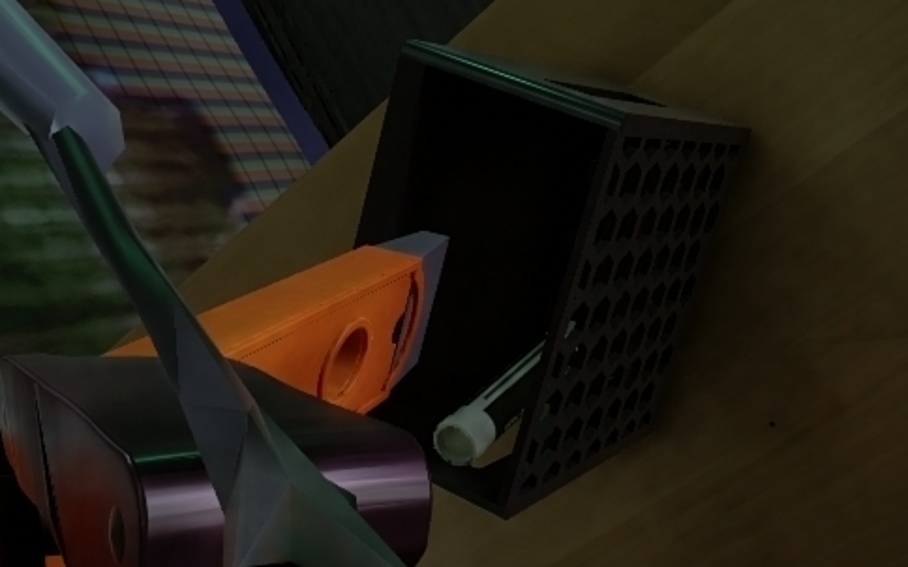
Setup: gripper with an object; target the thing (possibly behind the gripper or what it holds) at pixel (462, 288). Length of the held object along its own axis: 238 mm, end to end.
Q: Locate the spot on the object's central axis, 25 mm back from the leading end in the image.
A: [385, 318]

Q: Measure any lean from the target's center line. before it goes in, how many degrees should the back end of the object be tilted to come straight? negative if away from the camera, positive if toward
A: -8°

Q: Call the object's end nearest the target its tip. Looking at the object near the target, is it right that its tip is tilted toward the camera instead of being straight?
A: No

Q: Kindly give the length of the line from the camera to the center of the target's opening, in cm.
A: 35.1 cm

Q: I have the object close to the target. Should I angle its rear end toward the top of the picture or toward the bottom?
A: Top

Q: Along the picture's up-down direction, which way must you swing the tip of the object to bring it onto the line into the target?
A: Downward

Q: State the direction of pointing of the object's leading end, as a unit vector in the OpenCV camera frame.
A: [0.24, -0.27, 0.93]

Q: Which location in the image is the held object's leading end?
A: [420, 297]

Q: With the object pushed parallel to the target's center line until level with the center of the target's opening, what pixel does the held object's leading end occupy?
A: [455, 291]

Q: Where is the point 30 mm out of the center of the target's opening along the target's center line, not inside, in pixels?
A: [409, 298]

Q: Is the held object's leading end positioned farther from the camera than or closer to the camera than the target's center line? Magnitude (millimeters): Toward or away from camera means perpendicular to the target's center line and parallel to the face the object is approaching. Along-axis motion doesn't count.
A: 3 mm farther
